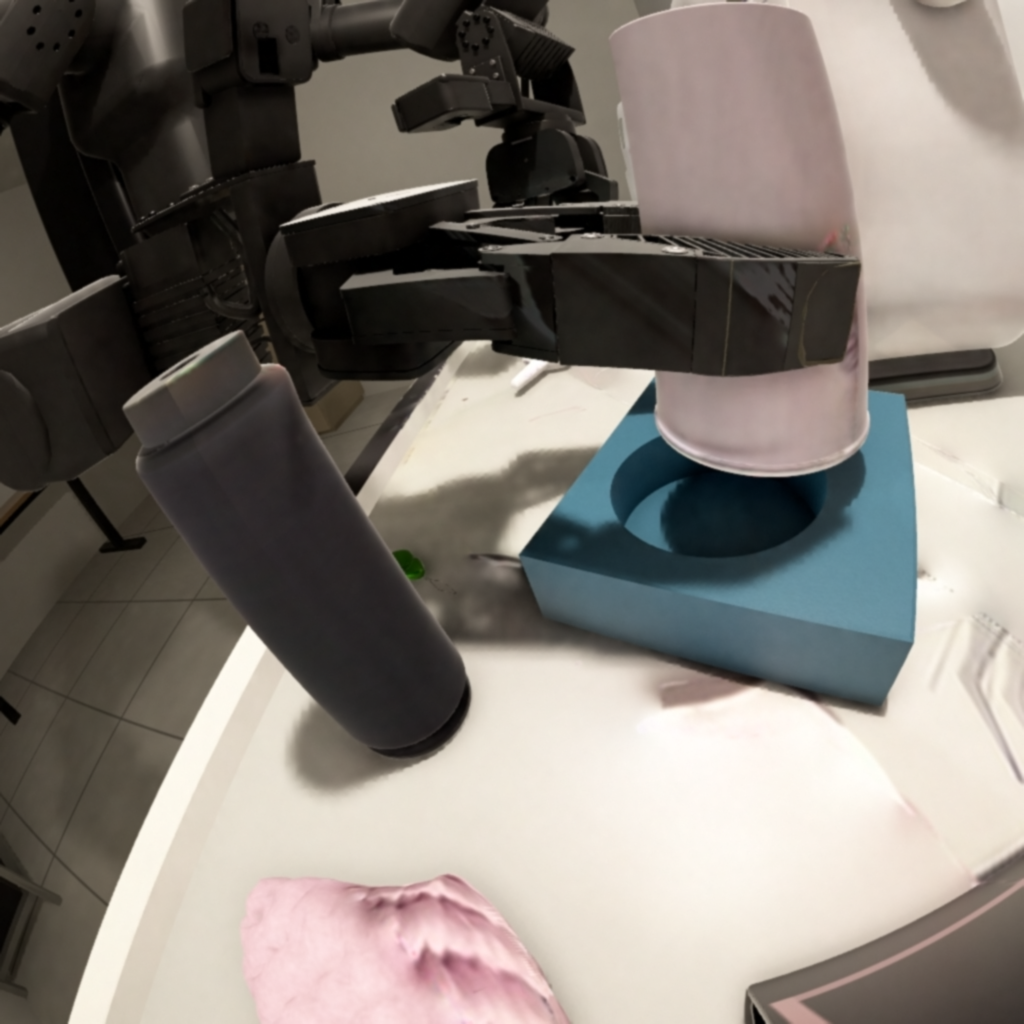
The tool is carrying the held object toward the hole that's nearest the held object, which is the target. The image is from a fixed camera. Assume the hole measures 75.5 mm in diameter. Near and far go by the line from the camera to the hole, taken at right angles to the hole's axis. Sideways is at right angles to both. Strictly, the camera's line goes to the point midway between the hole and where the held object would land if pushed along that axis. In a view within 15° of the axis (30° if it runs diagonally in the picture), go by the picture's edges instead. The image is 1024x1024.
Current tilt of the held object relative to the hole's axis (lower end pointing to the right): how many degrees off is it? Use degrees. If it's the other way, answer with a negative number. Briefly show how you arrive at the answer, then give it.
Lower end at [762, 412]
50 mm back along its center line: [755, 264]
If it were straight, that would be at [750, 264]
The difference has a component of 4.9 px to the right
At about 3.33 px/mm, that's 4.9 / 3.33 = 1.5 mm
Its upper end leans asin(1.5 / 50) = 2° that way, so its lower end points to the left
=> -2
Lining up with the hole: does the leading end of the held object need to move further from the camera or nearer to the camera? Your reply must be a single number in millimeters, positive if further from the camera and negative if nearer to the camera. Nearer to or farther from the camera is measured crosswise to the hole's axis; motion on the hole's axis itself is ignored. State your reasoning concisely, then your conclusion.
Lower end at [762, 412], hole at [718, 478]
Gap along the axis ≈ 18.5 mm
Pushed straight in, it lands at [763, 458]
Its miss has a component of 19.2 px further from the camera
Scale that way ≈ 1.7 px/mm
Offset = 19.2 / 1.7 = 11.3 mm
=> -11.3
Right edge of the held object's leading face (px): [866, 414]
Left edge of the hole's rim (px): [612, 480]
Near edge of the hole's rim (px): [713, 559]
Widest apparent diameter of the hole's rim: 217 px
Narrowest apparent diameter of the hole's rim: 135 px
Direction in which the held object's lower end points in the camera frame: [0.26, 0.76, 0.59]
